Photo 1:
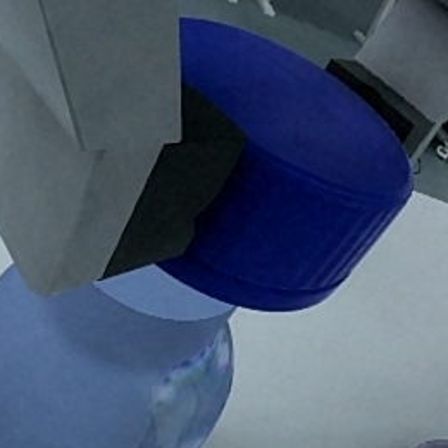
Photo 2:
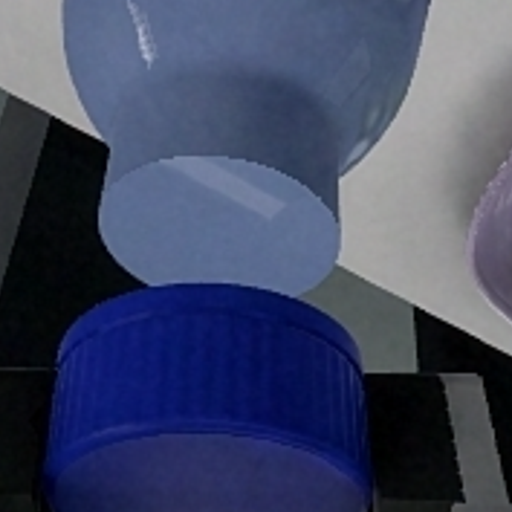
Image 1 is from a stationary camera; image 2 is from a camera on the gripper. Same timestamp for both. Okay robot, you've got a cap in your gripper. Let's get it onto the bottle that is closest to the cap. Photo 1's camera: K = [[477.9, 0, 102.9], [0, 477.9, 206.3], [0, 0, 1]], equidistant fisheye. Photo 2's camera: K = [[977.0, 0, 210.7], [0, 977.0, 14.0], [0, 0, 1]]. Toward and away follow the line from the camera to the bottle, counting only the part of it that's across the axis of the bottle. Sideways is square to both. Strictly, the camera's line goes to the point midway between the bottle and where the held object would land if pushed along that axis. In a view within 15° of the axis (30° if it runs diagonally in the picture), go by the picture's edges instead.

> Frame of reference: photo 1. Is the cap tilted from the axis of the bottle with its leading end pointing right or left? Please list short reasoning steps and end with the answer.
Leading end at (226,194)
10 mm back along its center line: (258,138)
If it were straight, that would be at (255,139)
The difference has a component of 2.5 px right
At about 7.7 px/mm, that's 2.5 / 7.7 = 0.3 mm
Its tail end leans asin(0.3 / 10) = 2° that way, so its leading end points left
Final answer: Left
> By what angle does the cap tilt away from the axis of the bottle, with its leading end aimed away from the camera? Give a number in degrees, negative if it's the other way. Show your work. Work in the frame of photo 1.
If it were straight, the cap would be seen about 54° from end-on
It's seen about 57° from end-on
Its tail end leans 57 - 54 = 3° away from the camera, so its leading end points towards the camera
Final answer: -3
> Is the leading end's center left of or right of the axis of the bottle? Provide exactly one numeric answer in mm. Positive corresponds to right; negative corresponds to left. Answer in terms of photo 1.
5.8
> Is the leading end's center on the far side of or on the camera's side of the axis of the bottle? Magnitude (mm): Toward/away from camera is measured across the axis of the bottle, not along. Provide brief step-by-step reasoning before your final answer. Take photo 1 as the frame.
Photo 1: leading end at (226,194), bottle at (163,235)
Photo 2: leading end at (209,368), bottle at (218,237)
Let g be the gap along the axis, d the offset away from photo 1's camera, and s the offset to the right in photo 1
s ≈ 5.8 mm
In photo 1 it looks 9.0 mm out along the axis: 0.72 g + 0.69 d - 0.03 s = 9.0
In photo 2 it looks 17.0 mm out along the axis: 0.8 g - 0.36 d + 0.47 s = 17.0
Solving: g = 16.2 mm, d = -3.6 mm
Final answer: Camera's side, 3.6 mm
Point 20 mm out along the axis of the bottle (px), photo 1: (206,143)
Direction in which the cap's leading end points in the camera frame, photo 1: [-0.28, 0.71, 0.65]
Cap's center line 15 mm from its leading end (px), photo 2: (206,481)
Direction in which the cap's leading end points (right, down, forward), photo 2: [0.03, -0.65, 0.76]
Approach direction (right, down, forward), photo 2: [0.09, -0.65, 0.76]
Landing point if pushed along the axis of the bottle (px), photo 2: (219,266)
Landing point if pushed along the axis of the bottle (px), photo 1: (186,264)
